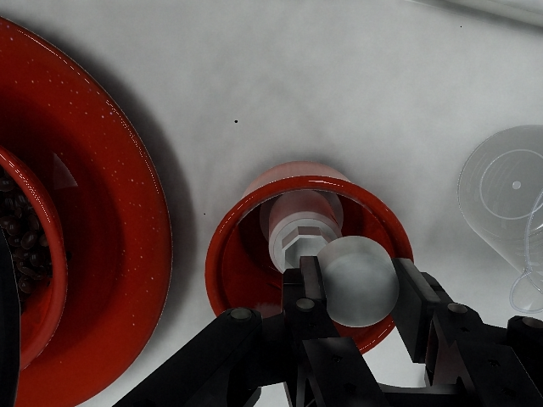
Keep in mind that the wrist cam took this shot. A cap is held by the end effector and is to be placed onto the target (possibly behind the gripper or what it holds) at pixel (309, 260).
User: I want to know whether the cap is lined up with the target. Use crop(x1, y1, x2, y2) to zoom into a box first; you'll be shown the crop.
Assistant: crop(270, 170, 460, 360)
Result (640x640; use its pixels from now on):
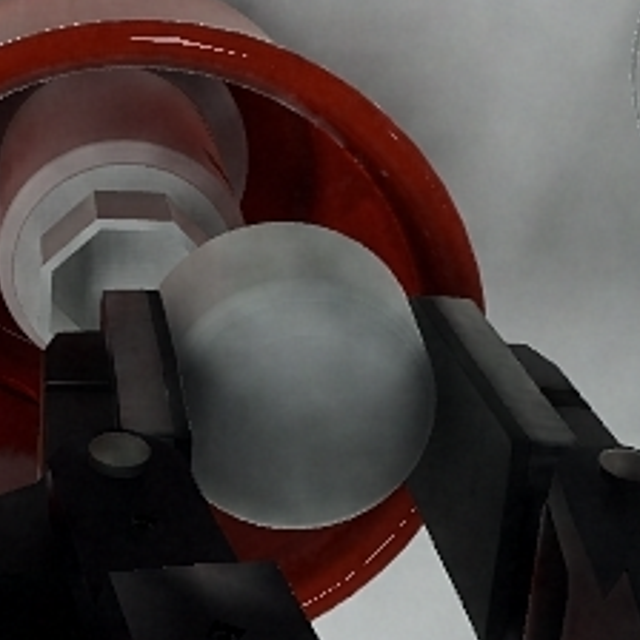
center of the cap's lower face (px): x=276, y=351
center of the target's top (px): x=132, y=305
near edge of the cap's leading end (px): x=244, y=226
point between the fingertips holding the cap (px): x=272, y=370
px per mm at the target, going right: 7.3
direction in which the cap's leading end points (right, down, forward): [0.02, -0.28, 0.96]
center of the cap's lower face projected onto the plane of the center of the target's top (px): x=242, y=263
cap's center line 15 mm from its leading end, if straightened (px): x=299, y=410
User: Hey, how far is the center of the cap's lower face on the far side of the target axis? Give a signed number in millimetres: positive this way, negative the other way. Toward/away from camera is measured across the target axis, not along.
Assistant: -2
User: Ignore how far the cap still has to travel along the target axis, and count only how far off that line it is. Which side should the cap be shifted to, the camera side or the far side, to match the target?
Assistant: The far side, 2 mm.
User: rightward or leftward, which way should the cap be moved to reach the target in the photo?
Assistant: leftward
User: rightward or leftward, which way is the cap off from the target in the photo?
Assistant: rightward
